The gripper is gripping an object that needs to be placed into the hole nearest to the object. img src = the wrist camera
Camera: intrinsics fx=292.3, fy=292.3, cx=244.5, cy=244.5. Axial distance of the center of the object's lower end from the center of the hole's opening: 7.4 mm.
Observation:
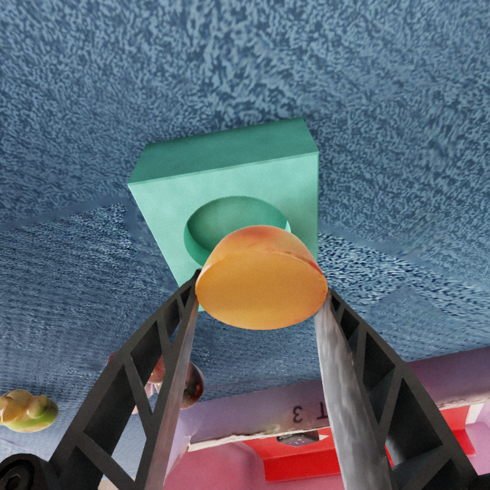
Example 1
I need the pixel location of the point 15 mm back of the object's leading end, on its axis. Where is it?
(260, 292)
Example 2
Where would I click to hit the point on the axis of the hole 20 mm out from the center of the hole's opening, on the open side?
(238, 284)
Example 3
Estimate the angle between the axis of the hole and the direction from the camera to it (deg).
42 deg
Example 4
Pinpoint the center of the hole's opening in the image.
(237, 240)
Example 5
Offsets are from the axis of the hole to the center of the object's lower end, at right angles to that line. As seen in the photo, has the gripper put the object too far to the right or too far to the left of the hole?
It has put it too far to the right.
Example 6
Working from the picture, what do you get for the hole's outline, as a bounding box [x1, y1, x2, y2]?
[183, 195, 290, 275]
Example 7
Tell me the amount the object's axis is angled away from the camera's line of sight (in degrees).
46 deg
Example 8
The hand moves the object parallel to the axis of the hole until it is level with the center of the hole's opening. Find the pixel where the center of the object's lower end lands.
(258, 242)
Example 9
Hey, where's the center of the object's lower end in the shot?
(260, 257)
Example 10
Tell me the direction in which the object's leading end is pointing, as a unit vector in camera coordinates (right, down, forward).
[0.02, -0.70, 0.72]
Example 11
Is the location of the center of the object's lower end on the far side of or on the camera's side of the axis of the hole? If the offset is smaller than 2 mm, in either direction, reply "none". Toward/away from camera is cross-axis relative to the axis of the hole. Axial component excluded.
none
